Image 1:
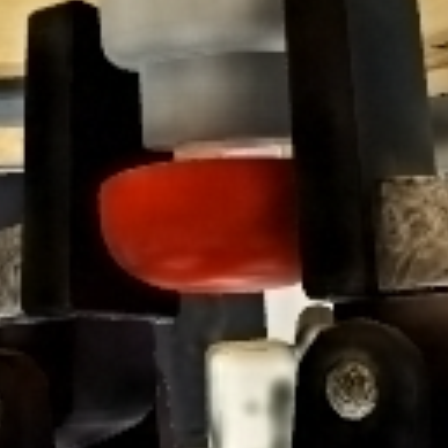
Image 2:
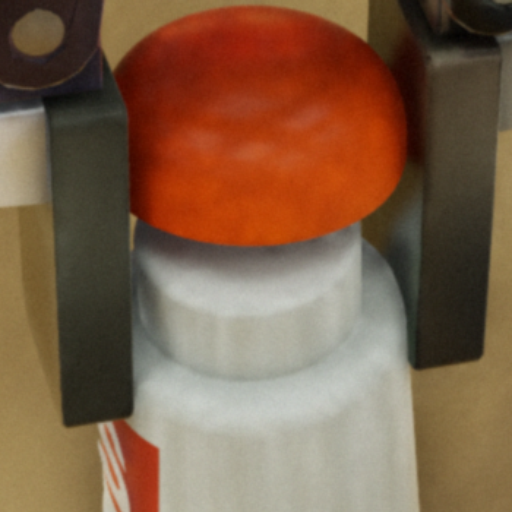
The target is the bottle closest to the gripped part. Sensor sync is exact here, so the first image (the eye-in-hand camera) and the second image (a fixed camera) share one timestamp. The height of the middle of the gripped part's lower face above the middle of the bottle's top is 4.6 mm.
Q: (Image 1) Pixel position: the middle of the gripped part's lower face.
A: [229, 182]

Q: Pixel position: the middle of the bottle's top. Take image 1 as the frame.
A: [234, 144]

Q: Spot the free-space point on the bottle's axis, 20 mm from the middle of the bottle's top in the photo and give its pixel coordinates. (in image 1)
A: [244, 315]

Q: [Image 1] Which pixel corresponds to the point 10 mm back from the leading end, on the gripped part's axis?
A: [232, 270]

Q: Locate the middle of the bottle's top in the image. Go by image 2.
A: [246, 228]

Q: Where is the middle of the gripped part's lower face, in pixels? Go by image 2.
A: [251, 158]

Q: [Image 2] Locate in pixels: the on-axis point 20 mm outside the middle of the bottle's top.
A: [238, 72]

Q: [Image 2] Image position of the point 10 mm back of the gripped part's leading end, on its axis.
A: [251, 69]

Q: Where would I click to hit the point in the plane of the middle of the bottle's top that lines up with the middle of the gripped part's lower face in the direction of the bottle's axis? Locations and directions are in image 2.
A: [252, 192]

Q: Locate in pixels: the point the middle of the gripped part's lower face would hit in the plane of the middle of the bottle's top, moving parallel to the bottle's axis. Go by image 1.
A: [226, 142]

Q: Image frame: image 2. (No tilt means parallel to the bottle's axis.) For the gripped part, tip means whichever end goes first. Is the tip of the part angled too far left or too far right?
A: Too far left

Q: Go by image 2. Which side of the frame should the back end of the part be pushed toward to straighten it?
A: Left

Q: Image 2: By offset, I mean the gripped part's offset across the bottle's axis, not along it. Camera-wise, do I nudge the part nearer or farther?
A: nearer

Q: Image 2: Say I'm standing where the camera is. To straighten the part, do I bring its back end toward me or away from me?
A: Toward

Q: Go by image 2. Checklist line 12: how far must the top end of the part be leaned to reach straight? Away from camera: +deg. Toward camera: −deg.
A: -9°

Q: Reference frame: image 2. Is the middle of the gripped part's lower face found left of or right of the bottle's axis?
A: Right

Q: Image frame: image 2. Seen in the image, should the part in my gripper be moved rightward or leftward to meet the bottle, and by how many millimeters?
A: Leftward, 0.8 mm

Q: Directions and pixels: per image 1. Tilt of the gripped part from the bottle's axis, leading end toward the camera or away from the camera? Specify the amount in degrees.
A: Away, 10°

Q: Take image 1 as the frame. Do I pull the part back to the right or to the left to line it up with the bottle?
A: right

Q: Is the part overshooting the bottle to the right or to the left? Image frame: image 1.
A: left
